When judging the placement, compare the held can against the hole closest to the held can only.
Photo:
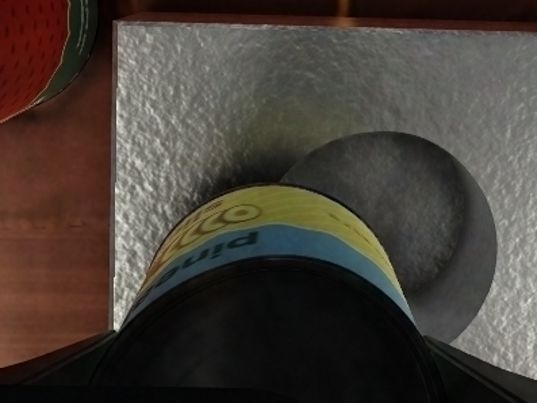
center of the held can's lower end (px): (271, 311)
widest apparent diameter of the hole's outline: 244 px
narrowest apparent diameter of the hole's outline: 235 px
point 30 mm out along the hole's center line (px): (395, 304)
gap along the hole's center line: 13.6 mm
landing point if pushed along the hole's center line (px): (272, 286)
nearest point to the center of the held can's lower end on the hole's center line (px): (384, 273)

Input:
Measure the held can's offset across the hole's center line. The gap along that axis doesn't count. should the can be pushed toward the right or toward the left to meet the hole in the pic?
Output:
toward the right

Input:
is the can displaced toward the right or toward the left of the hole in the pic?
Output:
toward the left

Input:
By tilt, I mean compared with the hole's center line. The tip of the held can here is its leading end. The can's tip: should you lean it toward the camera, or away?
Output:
toward

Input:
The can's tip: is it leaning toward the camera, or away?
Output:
away

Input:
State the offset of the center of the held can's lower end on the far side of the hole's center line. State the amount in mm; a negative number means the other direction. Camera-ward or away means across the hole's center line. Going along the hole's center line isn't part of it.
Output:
4.7

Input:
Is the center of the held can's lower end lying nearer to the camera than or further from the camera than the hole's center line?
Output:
further
